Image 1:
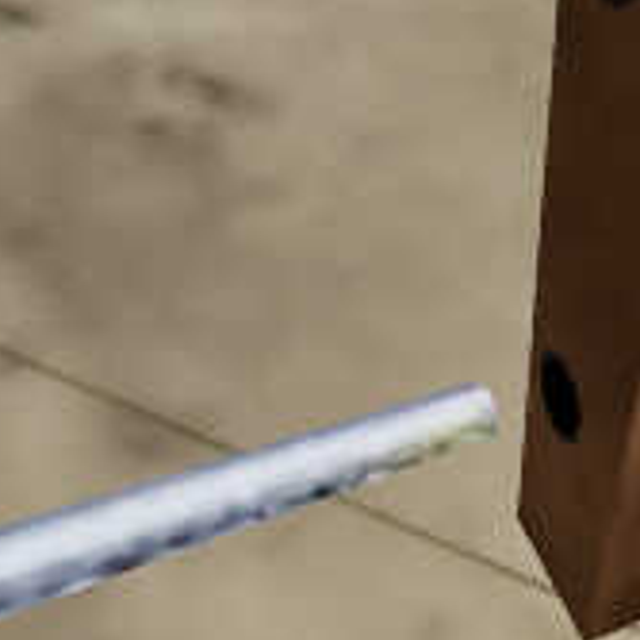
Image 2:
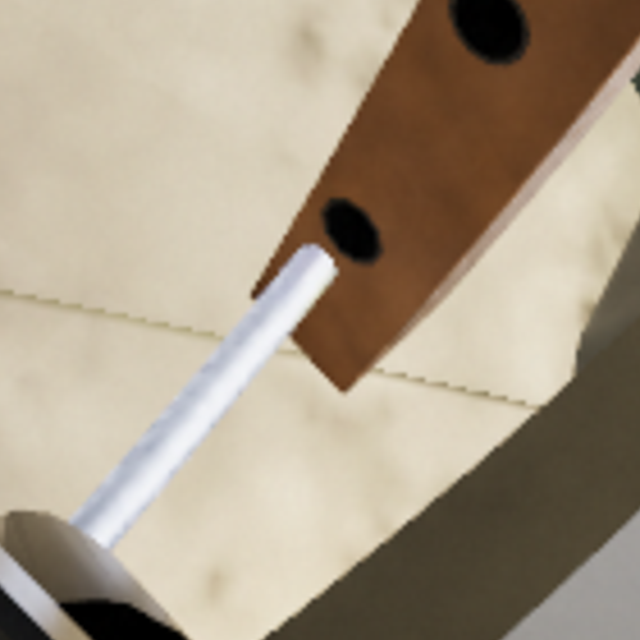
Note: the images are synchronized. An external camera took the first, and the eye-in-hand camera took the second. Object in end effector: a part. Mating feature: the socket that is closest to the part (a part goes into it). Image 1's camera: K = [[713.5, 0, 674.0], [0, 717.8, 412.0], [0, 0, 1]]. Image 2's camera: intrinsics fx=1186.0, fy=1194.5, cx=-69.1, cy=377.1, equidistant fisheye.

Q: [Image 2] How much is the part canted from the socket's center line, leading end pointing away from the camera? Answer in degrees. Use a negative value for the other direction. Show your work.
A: If it were straight, the part would be seen about 55° from end-on
It's seen about 51° from end-on
Its rear end leans 55 - 51 = 4° closer to the camera, so its leading end points farther from the camera
=> 4
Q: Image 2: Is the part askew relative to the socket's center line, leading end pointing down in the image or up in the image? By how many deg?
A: 9° up
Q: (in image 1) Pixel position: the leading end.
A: (485,409)
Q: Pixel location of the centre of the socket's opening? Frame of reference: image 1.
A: (559,397)
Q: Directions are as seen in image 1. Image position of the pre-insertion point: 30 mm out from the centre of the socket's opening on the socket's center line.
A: (261,472)
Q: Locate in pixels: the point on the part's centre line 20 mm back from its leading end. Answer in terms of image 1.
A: (282,477)
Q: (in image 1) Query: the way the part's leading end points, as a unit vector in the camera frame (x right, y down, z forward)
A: [0.73, -0.30, 0.61]
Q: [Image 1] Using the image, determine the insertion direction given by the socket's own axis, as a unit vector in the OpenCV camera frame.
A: [0.83, -0.24, 0.50]
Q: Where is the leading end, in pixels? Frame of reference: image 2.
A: (318,261)
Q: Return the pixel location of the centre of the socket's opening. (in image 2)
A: (351,231)
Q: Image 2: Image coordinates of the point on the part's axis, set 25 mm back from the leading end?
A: (218,384)
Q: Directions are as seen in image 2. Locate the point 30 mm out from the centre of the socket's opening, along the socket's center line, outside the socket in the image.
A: (207,352)
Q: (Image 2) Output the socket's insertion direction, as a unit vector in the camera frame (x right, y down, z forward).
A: [0.77, -0.57, 0.29]
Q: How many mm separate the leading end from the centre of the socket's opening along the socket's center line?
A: 8.8 mm
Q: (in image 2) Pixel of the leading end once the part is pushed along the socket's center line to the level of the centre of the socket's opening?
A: (357,228)
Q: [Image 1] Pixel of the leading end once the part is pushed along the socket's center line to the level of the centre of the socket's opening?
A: (561,390)
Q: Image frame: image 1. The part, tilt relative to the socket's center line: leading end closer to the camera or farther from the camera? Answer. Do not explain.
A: farther
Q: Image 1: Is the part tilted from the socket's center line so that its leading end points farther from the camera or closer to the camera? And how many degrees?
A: 9° farther
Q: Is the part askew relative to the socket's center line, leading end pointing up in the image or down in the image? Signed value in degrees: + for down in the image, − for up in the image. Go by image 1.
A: -5
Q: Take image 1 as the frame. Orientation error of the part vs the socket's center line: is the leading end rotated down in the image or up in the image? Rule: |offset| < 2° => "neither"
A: up
